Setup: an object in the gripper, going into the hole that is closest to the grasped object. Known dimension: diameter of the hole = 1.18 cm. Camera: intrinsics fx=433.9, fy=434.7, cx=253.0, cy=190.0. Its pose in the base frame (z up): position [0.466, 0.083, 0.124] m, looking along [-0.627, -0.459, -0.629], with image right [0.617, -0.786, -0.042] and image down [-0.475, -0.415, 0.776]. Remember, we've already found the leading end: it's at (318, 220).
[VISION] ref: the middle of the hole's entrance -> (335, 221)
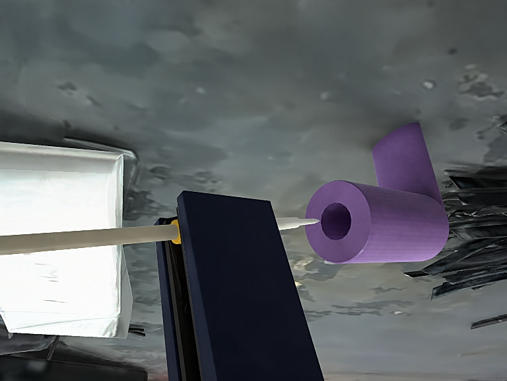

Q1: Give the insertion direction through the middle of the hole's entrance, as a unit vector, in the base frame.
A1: [0.00, -0.93, -0.37]
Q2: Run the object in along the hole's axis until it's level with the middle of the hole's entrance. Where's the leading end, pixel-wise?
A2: (323, 221)
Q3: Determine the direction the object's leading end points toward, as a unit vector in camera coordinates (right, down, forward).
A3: [0.78, -0.01, 0.63]
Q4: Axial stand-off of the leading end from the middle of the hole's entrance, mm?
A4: 2.4 mm
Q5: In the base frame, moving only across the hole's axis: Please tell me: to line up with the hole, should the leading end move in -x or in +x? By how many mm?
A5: +x, 4.4 mm
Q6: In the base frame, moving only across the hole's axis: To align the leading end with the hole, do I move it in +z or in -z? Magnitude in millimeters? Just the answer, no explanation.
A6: +z, 2.1 mm
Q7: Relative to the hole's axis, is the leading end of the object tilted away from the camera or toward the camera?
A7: toward
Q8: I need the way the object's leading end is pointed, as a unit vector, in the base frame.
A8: [0.09, -0.90, -0.44]
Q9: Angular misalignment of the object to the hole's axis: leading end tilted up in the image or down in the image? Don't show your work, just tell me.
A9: up
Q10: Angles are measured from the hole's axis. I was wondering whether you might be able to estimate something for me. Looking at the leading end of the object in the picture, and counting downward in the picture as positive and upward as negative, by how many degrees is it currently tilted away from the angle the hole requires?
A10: -6°
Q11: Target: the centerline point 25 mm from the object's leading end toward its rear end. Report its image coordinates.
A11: (258, 225)
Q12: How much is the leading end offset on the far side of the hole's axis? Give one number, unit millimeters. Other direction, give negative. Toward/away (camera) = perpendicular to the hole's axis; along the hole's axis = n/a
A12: 4.9
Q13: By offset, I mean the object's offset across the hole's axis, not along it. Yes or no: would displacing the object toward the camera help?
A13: Yes
